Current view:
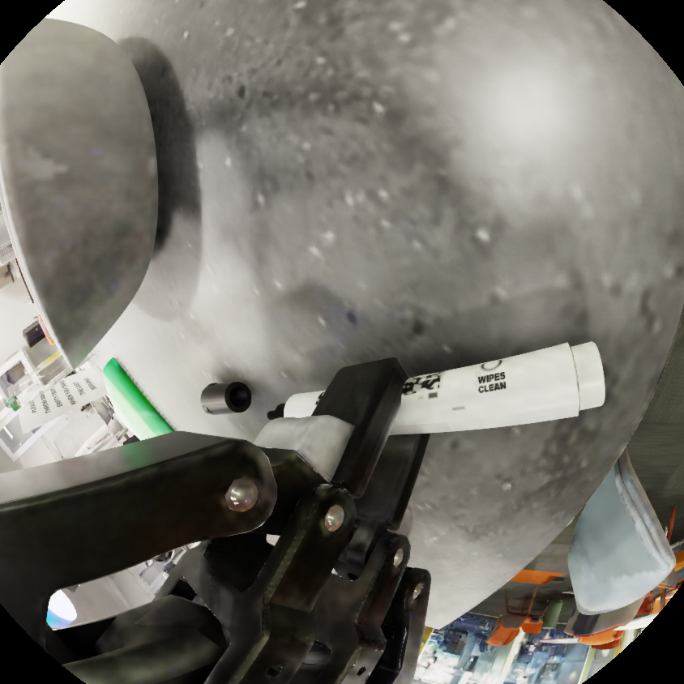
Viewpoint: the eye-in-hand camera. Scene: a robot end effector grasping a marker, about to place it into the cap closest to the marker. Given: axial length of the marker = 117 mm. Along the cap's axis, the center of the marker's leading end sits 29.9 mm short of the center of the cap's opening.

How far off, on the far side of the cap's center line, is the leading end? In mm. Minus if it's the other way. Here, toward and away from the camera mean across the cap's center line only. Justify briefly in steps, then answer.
Leading end at (268, 415), cap at (238, 397)
Gap along the axis ≈ 29.9 mm
Pushed straight in, it lands at (235, 415)
Its miss has a component of 4.1 px nearer to the camera
Scale that way ≈ 1.69 px/mm
Offset = 4.1 / 1.69 = 2.4 mm
=> -2.4

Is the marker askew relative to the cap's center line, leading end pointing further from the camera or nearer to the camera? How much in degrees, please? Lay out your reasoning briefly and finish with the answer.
Leading end at (268, 415)
50 mm back along its center line: (362, 410)
If it were straight, that would be at (361, 411)
The difference has a component of 1.1 px further from the camera
At about 2.0 px/mm, that's 1.1 / 2.0 = 0.6 mm
Its tail end leans asin(0.6 / 50) = 1° that way, so its leading end points nearer to the camera
=> 1° nearer

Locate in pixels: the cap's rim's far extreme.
(247, 396)

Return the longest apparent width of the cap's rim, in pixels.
20

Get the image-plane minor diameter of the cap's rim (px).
17

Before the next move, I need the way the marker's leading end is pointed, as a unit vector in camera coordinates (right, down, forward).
[-0.73, 0.22, 0.64]

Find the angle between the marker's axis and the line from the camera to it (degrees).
35

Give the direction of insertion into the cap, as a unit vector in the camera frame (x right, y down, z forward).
[-0.73, 0.22, 0.65]

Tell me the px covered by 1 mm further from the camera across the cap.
1.7
